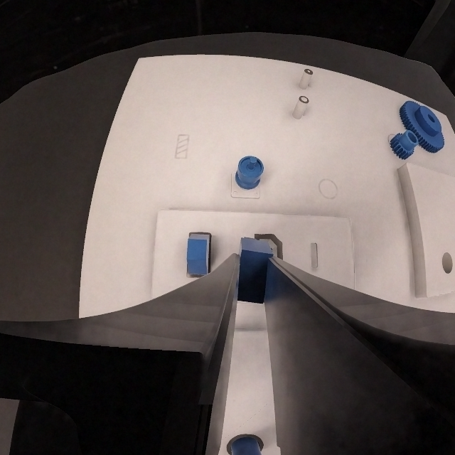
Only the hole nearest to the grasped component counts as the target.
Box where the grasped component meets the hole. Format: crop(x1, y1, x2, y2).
crop(190, 210, 300, 320)
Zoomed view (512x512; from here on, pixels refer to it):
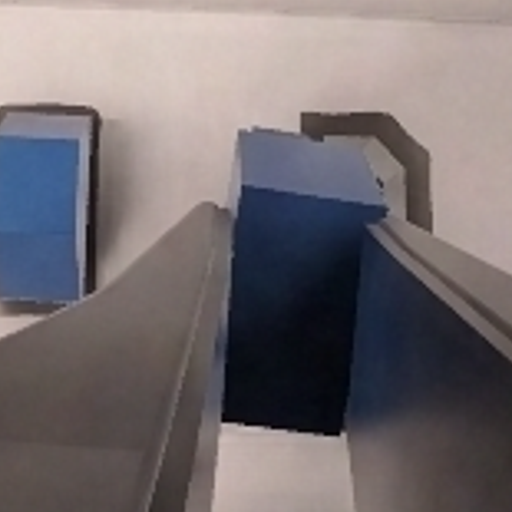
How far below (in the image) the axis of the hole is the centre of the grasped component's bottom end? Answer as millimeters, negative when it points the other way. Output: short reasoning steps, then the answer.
Leading end at [276, 208], hole at [365, 212]
Gap along the axis ≈ 12.6 mm
Pushed straight in, it lands at [261, 224]
Its miss has a component of 11.2 px down in the image
Scale that way ≈ 8.57 px/mm
Offset = 11.2 / 8.57 = 1.3 mm
So: 1.3
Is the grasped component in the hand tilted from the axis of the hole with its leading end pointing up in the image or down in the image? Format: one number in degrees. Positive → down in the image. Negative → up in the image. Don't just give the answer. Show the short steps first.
Leading end at [276, 208]
20 mm back along its center line: [287, 285]
If it were straight, that would be at [309, 175]
The difference has a component of 106.9 px down in the image
At about 11.56 px/mm, that's 106.9 / 11.56 = 9.2 mm
Its rear end leans asin(9.2 / 20) = 27° that way, so its leading end points up in the image
So: -27
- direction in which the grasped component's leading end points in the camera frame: [0.04, -0.22, 0.97]
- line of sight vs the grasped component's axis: 20°
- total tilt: 28°
